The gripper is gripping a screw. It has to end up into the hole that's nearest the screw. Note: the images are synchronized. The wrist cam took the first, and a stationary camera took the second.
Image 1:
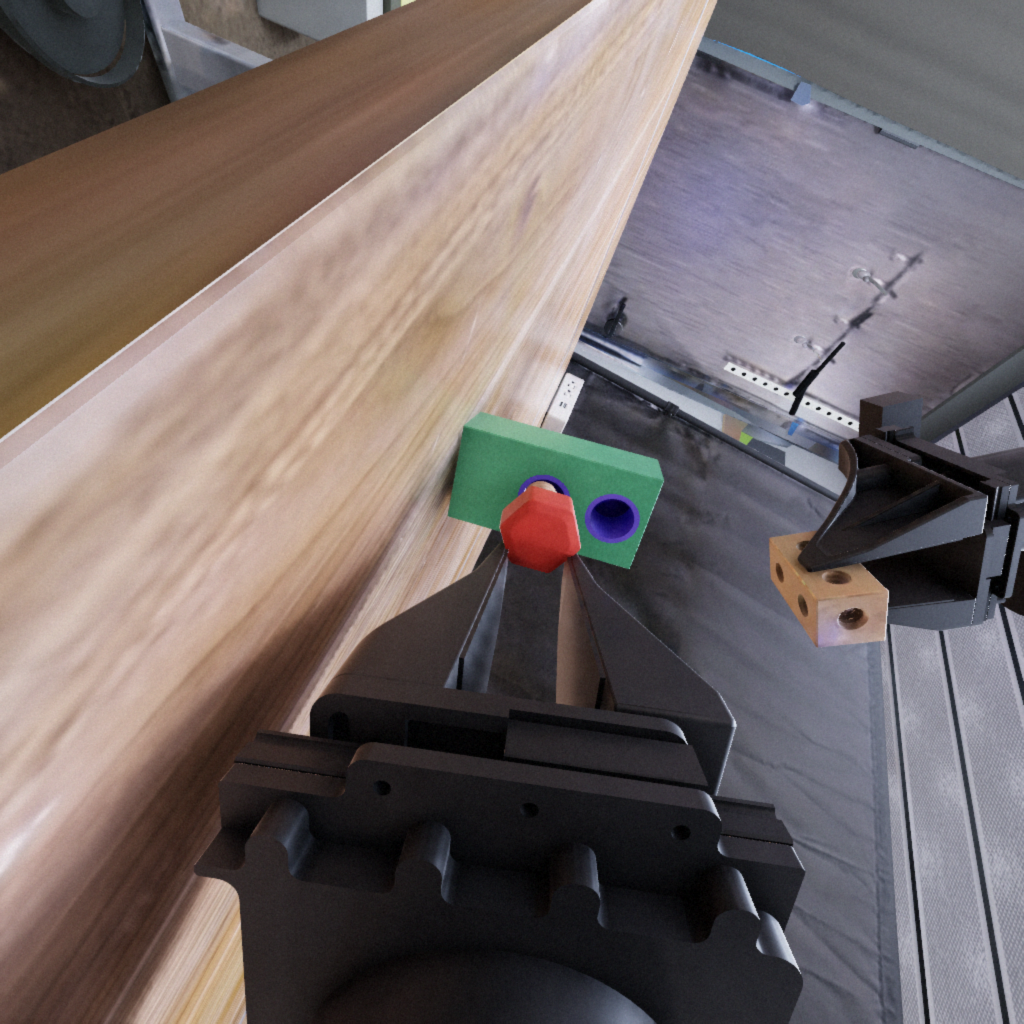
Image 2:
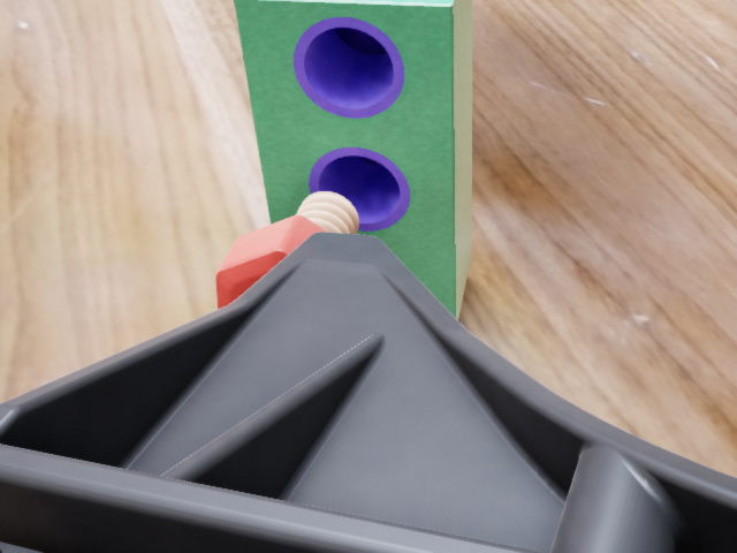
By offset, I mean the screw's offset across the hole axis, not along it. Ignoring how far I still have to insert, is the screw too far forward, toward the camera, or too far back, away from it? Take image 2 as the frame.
It's too far back.

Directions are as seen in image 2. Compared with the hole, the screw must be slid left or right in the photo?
Right

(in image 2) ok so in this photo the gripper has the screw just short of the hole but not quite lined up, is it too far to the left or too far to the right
too far to the left

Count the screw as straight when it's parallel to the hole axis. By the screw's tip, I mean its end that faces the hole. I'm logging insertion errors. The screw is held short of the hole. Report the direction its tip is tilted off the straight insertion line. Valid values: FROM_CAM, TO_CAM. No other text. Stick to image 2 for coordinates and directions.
FROM_CAM

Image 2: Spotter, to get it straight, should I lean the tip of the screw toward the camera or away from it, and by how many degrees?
Toward the camera, 7.1°

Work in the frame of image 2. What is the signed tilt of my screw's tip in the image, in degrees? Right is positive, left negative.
2.8°

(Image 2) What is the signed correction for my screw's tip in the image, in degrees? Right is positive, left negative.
-2.8°

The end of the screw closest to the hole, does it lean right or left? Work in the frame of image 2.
It leans right.
